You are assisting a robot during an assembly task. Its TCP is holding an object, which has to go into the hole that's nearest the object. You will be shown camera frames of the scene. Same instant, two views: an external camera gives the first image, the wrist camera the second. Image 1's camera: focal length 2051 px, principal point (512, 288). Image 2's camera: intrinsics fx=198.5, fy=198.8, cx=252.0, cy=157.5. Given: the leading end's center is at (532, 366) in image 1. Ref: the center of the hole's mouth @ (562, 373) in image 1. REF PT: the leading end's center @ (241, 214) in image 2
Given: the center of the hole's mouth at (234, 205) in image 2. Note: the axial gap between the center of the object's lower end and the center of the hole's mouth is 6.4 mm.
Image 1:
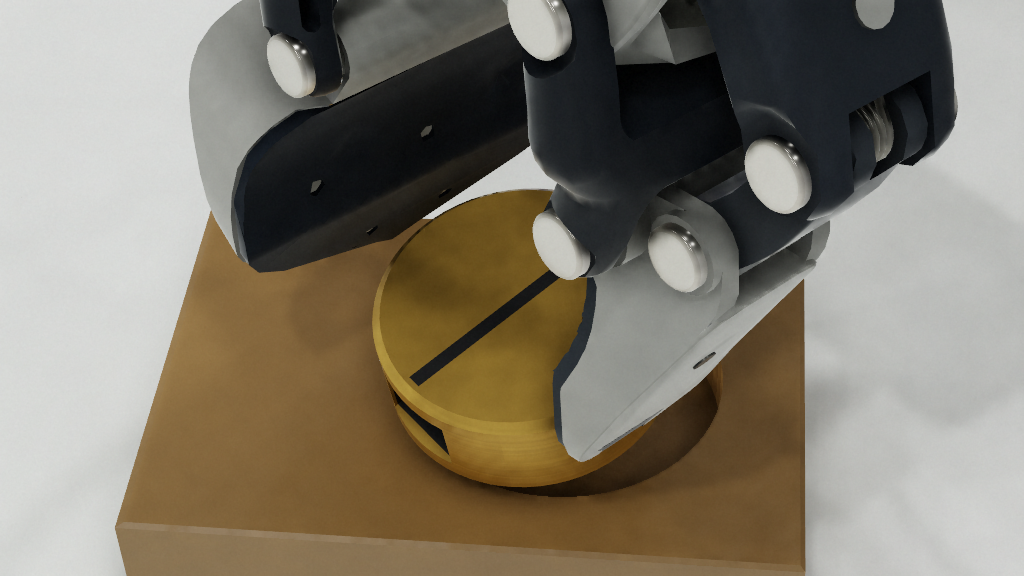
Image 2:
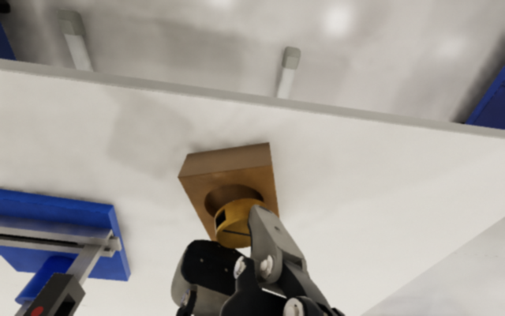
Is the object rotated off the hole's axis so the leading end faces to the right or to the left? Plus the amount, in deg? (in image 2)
Left, 12°

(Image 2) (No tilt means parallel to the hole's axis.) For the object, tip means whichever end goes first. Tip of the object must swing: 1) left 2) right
2

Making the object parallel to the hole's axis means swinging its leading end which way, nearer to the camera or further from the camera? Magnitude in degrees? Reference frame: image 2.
Further, 2°

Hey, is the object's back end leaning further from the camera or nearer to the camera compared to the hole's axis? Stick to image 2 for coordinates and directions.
Further

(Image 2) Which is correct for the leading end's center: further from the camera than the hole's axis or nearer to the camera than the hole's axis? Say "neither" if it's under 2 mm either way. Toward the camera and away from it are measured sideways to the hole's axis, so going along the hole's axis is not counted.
Further

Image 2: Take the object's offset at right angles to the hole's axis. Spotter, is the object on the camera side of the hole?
No
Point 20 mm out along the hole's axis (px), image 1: (561, 273)
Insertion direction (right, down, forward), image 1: [0.02, 0.72, 0.70]
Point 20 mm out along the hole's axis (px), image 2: (232, 228)
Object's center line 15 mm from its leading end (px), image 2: (245, 233)
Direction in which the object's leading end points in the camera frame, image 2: [-0.21, -0.63, 0.75]
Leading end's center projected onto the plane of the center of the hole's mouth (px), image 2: (241, 207)
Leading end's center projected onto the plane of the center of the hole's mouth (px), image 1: (532, 397)
